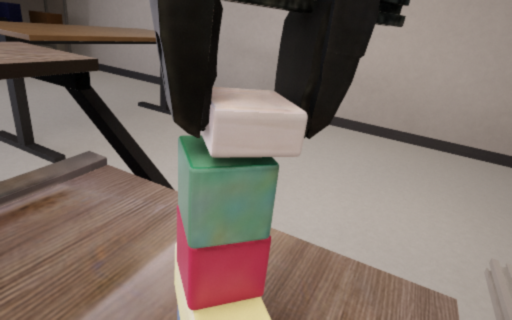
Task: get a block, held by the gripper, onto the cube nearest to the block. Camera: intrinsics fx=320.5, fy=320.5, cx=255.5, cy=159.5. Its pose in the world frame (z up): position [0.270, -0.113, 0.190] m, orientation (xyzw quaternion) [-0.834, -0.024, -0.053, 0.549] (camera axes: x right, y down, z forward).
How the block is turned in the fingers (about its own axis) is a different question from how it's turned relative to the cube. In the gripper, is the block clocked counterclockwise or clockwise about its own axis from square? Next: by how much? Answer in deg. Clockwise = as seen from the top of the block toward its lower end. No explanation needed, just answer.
1° clockwise
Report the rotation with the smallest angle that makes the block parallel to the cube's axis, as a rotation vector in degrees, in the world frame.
[0, -1, 0]
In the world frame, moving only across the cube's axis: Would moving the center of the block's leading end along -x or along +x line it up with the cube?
-x
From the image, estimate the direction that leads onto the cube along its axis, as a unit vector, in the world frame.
[0.00, 0.00, -1.00]
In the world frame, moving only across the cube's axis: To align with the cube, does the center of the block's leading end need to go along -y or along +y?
-y
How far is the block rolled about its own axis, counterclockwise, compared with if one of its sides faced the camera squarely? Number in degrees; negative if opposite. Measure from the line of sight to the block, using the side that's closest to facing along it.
18
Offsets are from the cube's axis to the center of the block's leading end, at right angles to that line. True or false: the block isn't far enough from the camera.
False
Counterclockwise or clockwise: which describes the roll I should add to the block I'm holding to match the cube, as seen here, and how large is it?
Counterclockwise, 2°.
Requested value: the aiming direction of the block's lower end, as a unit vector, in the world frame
[-0.01, 0.00, -1.00]
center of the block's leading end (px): (244, 141)
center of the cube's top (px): (226, 148)
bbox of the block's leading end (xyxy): [196, 126, 301, 159]
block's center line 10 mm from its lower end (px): (248, 113)
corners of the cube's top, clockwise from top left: (176, 134), (252, 133), (282, 165), (189, 169)
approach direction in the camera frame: [-0.11, 0.91, 0.39]
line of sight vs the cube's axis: 68°
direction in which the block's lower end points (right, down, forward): [-0.12, 0.91, 0.39]
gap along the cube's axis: 3 mm
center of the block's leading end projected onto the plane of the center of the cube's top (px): (244, 148)
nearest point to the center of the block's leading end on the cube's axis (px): (226, 140)
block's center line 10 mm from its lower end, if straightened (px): (247, 113)
